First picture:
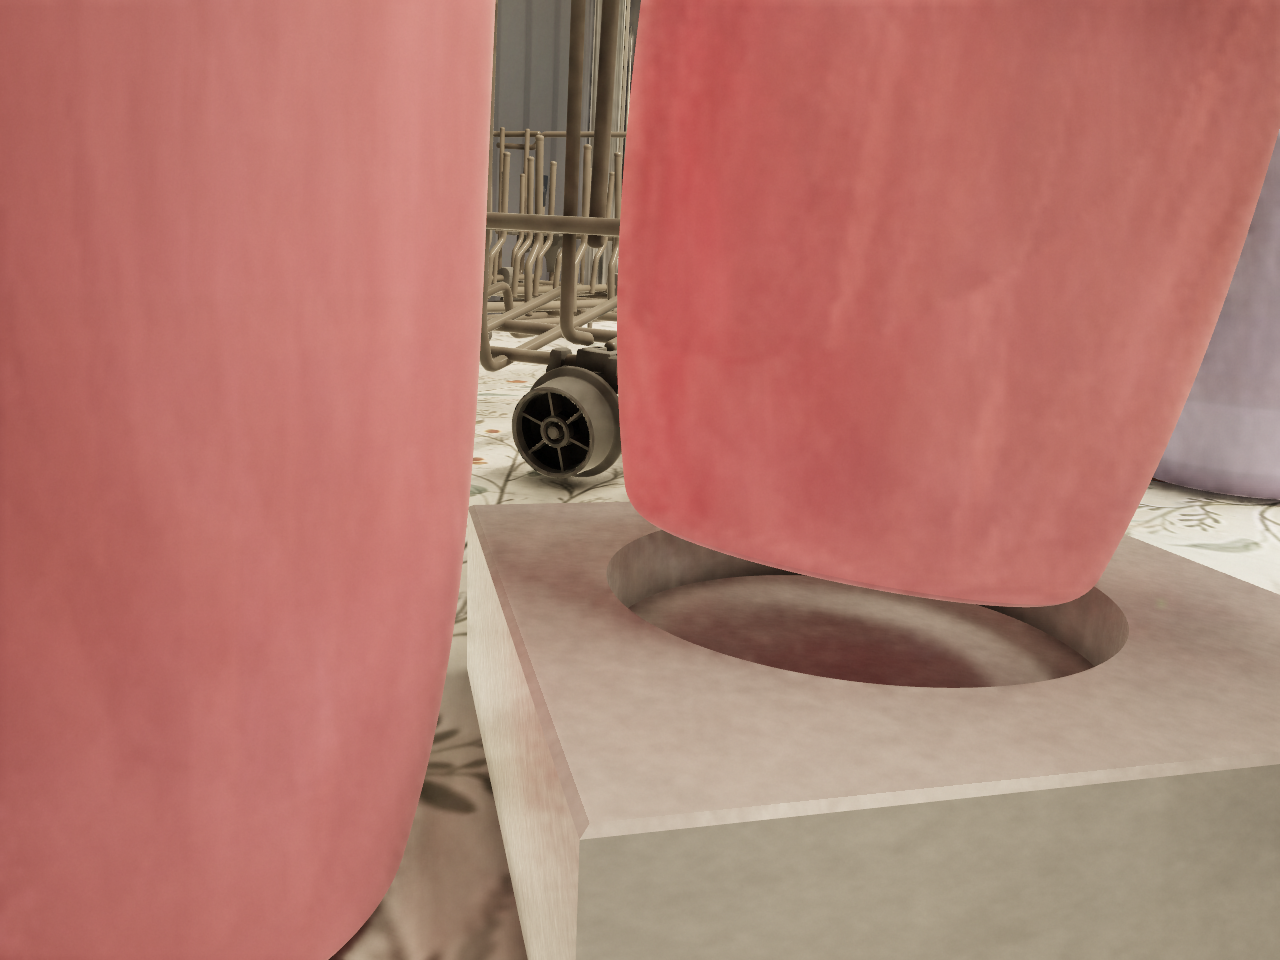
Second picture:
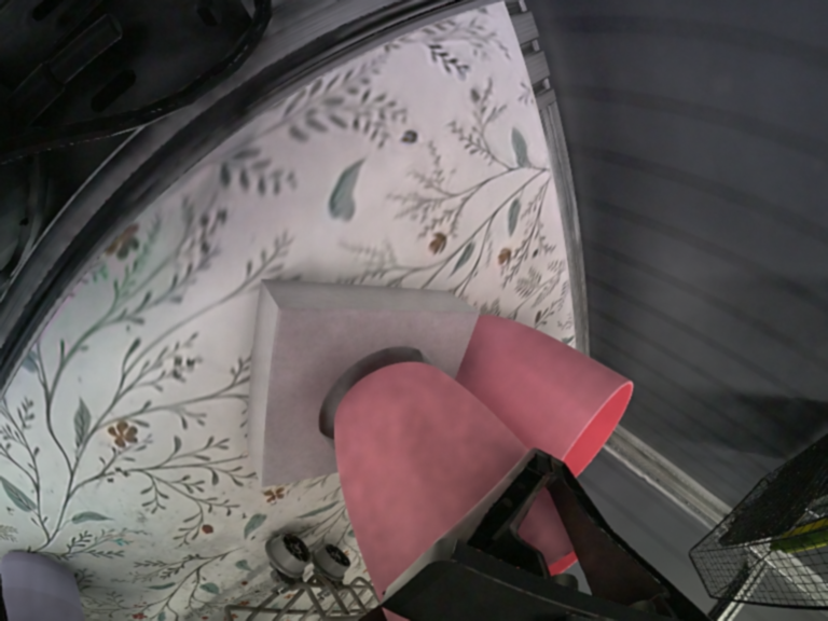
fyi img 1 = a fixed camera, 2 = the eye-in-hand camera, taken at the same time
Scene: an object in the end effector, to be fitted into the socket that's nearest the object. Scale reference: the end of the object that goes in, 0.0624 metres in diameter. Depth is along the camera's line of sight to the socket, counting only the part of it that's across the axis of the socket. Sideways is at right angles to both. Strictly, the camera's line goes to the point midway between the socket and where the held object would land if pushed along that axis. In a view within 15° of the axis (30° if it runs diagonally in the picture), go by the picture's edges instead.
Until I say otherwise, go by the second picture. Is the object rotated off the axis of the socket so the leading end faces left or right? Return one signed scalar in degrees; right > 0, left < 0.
10

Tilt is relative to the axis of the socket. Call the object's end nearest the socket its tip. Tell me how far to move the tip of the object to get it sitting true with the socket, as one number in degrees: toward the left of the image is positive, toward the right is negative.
10°
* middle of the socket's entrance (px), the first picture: (854, 581)
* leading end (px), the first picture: (845, 552)
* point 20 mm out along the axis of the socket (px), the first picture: (868, 432)
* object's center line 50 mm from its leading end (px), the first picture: (921, 160)
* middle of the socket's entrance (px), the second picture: (381, 404)
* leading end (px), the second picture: (391, 406)
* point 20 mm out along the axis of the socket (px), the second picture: (403, 430)
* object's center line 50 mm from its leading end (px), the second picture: (438, 489)
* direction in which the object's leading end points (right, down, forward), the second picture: [-0.41, -0.50, 0.77]
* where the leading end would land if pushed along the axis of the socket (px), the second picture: (386, 400)
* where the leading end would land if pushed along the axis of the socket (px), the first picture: (842, 587)

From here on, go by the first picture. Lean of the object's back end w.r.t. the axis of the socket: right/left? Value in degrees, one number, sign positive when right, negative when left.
5

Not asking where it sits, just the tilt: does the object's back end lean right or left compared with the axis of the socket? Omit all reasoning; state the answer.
right

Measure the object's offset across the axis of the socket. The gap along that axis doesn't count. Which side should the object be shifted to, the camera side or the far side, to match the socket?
The far side, 3.0 mm.
